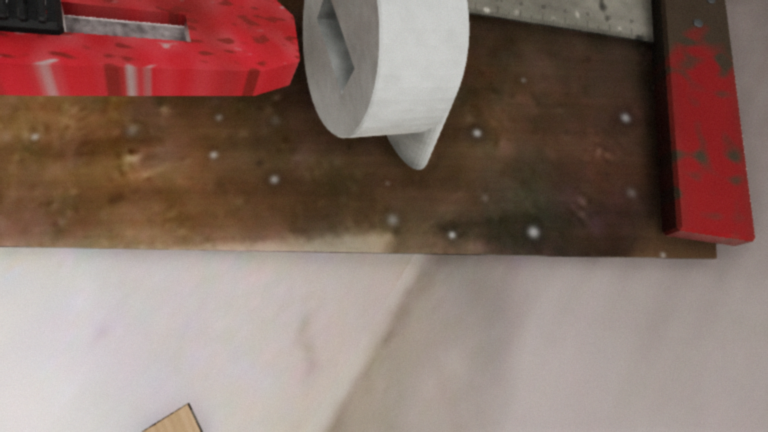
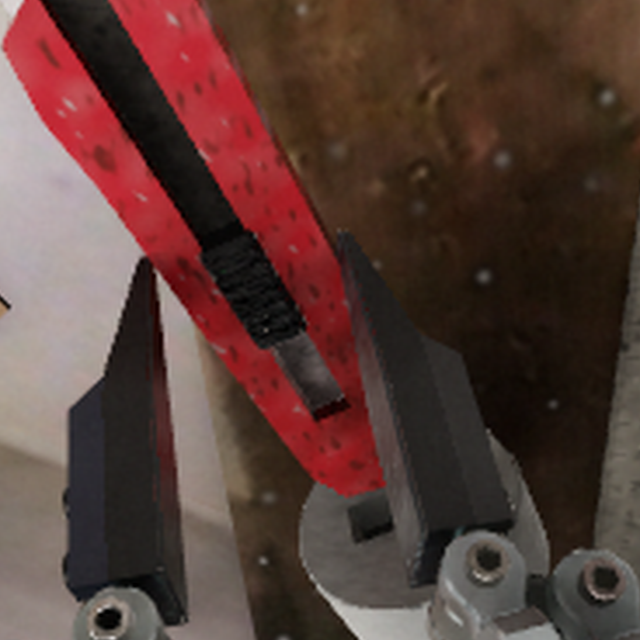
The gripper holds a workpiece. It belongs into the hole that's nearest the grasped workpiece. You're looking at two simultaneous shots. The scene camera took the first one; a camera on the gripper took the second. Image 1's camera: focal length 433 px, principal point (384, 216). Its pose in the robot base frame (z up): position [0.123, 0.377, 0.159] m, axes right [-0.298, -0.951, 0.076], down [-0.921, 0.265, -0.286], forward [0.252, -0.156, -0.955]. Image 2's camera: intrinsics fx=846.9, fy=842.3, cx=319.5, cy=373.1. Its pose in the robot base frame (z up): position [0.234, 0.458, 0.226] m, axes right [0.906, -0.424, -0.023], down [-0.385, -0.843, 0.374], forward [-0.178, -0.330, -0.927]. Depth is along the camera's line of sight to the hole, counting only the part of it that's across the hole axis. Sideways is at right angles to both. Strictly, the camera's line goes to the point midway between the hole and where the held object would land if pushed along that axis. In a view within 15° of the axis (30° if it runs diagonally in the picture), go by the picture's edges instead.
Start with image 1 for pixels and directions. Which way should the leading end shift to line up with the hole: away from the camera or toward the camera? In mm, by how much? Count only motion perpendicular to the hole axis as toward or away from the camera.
toward, 2 mm

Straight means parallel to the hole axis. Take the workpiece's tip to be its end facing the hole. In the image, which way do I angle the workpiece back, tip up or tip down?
Tip up

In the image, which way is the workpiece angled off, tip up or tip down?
Tip down

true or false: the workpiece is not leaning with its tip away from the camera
false

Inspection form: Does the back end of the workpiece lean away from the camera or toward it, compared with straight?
The back end leans 1.9° toward the camera.
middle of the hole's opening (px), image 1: (334, 41)
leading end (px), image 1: (293, 43)
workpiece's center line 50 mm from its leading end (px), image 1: (76, 25)
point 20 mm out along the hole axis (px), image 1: (265, 39)
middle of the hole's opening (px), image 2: (403, 505)
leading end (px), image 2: (386, 469)
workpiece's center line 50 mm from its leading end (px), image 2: (297, 320)
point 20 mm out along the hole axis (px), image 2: (372, 453)
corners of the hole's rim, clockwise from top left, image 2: (346, 508), (452, 466), (465, 502), (354, 545)
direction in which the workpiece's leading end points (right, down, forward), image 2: [0.39, 0.64, 0.67]
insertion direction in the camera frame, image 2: [0.41, 0.67, 0.62]
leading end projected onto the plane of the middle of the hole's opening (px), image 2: (404, 498)
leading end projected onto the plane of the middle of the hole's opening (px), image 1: (332, 44)

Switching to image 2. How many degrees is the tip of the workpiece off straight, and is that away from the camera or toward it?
3.3°, away from the camera

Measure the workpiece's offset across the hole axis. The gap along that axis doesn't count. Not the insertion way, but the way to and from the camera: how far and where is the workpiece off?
2 mm too far from the camera

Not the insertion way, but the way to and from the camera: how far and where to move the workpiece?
2 mm closer to the camera
